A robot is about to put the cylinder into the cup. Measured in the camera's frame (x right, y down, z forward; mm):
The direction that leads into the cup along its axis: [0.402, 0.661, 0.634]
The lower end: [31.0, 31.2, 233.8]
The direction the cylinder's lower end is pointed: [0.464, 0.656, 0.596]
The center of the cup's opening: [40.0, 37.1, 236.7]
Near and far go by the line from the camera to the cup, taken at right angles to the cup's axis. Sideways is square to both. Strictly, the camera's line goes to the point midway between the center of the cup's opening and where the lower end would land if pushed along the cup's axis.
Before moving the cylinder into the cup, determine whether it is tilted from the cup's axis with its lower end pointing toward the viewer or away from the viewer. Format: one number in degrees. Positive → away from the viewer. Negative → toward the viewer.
-2
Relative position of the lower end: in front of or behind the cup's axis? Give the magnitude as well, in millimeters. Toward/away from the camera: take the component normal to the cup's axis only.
behind, 3.6 mm
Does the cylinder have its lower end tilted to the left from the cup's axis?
no
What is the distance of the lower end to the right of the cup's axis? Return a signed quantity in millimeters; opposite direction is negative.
-4.9
